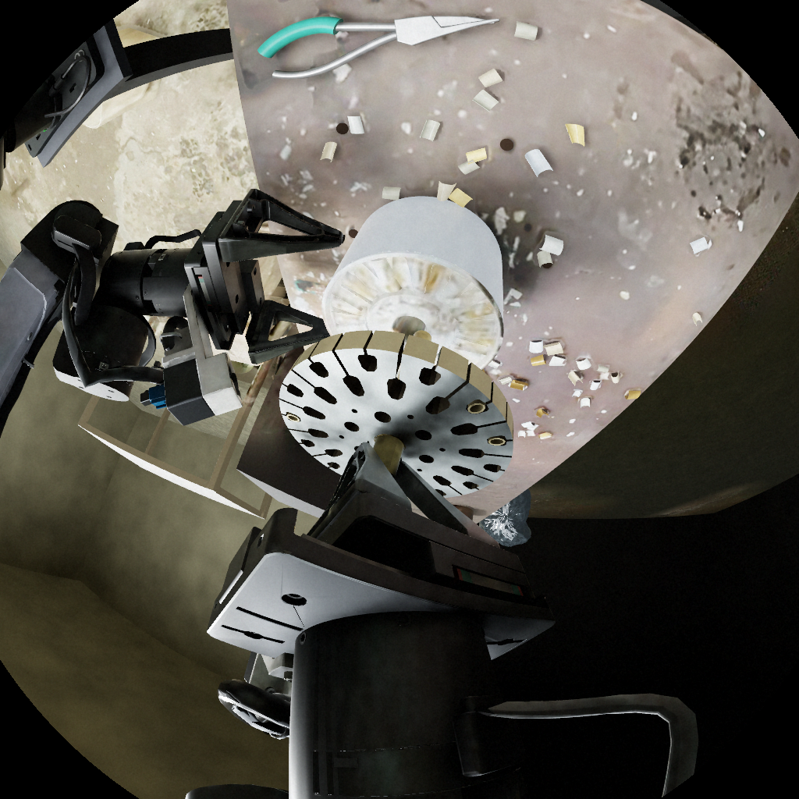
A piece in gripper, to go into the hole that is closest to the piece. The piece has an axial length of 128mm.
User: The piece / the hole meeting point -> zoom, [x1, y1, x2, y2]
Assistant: [360, 310, 460, 410]
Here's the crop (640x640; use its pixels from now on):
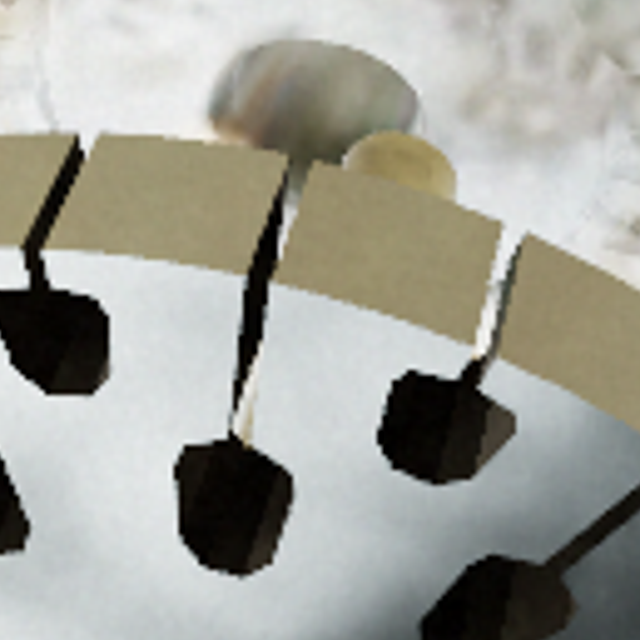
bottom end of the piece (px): [400, 178]
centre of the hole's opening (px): [320, 123]
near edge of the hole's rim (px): [337, 45]
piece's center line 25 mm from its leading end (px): [354, 327]
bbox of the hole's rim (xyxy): [211, 41, 431, 198]
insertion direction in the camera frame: [0.20, -0.84, 0.50]
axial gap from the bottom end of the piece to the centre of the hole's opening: 6.9 mm
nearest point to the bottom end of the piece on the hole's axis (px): [309, 167]
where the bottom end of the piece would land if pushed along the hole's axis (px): [409, 133]

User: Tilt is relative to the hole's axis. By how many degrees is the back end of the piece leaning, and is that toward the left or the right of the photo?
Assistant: 3°, toward the left.

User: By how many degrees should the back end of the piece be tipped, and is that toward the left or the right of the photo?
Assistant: 3°, toward the right.

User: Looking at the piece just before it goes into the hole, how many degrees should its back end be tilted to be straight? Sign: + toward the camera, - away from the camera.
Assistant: -10°

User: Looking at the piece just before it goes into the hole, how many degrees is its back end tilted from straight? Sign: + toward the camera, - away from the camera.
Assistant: +10°
